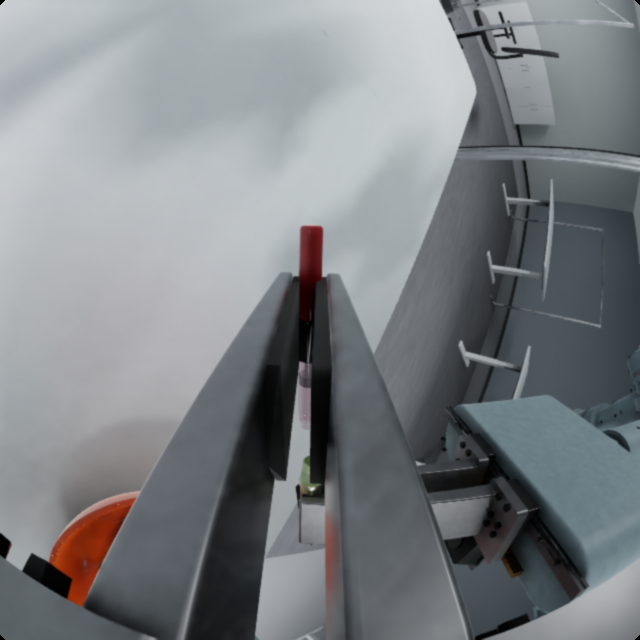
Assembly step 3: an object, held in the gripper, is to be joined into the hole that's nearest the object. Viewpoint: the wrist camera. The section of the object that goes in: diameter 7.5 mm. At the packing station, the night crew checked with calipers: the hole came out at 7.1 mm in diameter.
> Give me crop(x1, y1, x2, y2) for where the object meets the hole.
crop(230, 330, 410, 510)
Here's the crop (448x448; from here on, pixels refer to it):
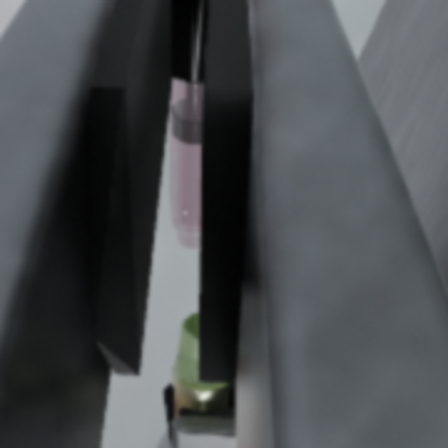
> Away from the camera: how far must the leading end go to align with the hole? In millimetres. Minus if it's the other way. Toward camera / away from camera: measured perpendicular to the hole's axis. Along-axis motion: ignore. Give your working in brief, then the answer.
Leading end at (194, 236), hole at (205, 325)
Gap along the axis ≈ 20.7 mm
Pushed straight in, it lands at (190, 341)
Its miss has a component of 16.4 px toward the camera
Scale that way ≈ 3.67 px/mm
Offset = 16.4 / 3.67 = 4.5 mm
=> 4.5
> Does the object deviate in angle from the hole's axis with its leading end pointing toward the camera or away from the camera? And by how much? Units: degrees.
Away, 11°
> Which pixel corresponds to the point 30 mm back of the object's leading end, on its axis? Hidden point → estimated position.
(196, 64)
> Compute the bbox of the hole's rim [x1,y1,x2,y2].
[184, 313, 227, 338]
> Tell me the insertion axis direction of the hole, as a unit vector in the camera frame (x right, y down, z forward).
[-0.05, 0.98, 0.21]
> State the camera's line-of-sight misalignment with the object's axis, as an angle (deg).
47°
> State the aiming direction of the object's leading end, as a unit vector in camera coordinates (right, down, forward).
[-0.03, 0.92, 0.40]
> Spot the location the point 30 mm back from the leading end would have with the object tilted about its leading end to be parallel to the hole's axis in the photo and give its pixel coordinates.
(203, 47)
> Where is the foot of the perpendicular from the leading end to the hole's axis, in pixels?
(211, 222)
